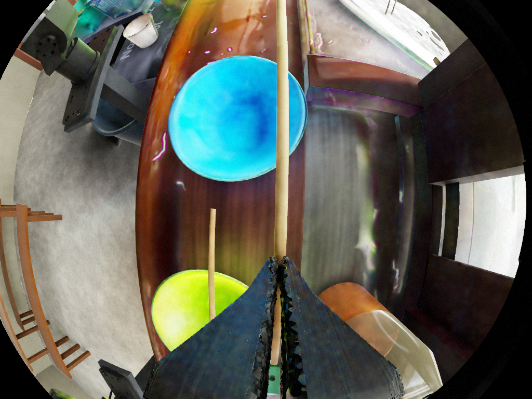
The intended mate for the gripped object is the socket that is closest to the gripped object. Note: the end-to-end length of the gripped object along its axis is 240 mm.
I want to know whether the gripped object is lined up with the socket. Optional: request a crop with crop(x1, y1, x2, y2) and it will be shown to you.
crop(230, 299, 330, 399)
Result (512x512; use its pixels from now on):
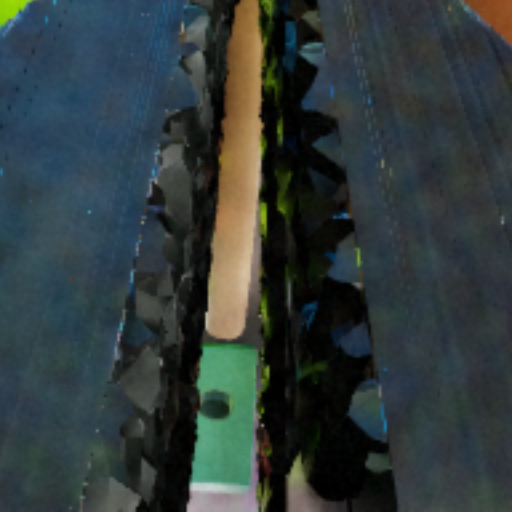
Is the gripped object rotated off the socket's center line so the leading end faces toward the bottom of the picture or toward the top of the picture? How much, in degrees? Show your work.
Leading end at (225, 323)
50 mm back along its center line: (235, 165)
If it were straight, that would be at (241, 212)
The difference has a component of 49.0 px toward the top of the picture
At about 6.58 px/mm, that's 49.0 / 6.58 = 7.4 mm
Its tail end leans asin(7.4 / 50) = 9° that way, so its leading end points toward the bottom of the picture
Final answer: 9 degrees down
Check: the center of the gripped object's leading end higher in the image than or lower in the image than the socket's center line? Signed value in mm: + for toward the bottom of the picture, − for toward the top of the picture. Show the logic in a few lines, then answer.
Leading end at (225, 323), socket at (215, 404)
Gap along the axis ≈ 78.9 mm
Pushed straight in, it lands at (210, 415)
Its miss has a component of 11.0 px toward the bottom of the picture
Scale that way ≈ 3.81 px/mm
Offset = 11.0 / 3.81 = 2.9 mm
Final answer: 2.9
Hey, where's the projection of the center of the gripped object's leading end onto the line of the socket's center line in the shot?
(232, 307)
